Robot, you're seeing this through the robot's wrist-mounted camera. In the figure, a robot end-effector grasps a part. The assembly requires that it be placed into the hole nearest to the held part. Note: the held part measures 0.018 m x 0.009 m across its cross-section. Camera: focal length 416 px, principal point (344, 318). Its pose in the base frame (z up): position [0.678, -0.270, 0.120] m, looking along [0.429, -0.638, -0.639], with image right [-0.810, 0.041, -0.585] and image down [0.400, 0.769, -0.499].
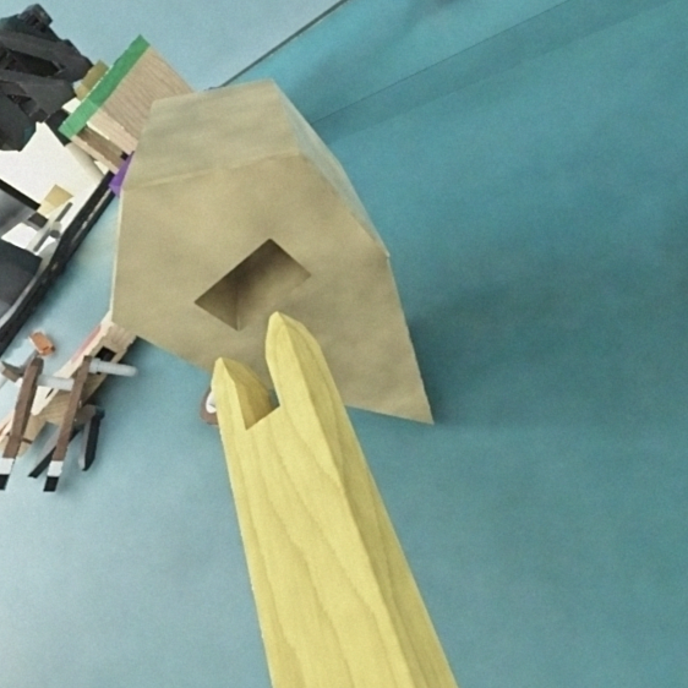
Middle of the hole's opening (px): (253, 288)
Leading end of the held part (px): (258, 341)
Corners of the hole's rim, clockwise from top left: (192, 302), (270, 237), (312, 275), (239, 332)
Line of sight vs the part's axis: 55°
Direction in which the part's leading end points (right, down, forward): [-0.35, -0.75, 0.56]
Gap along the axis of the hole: 16 mm
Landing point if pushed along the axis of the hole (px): (252, 288)
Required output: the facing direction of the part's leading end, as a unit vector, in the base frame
[0.23, -0.95, 0.22]
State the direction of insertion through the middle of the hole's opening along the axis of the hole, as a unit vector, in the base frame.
[0.22, -0.98, 0.00]
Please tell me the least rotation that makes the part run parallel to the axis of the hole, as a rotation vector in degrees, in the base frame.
[12, 3, -1]
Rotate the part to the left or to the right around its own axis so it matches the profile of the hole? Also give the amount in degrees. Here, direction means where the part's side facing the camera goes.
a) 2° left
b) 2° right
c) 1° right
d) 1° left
b
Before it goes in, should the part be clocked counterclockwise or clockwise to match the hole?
clockwise
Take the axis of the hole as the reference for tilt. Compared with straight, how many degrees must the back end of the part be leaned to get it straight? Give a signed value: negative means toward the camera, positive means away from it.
-9°
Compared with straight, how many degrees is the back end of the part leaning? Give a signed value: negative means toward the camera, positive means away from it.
+9°
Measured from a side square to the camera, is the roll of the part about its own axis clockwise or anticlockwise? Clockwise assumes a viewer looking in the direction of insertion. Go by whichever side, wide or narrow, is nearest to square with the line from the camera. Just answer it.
Anticlockwise
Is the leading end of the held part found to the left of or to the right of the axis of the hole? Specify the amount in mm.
0 mm
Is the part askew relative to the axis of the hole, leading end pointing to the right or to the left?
Left
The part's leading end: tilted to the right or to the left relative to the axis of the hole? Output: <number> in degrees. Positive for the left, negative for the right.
+9
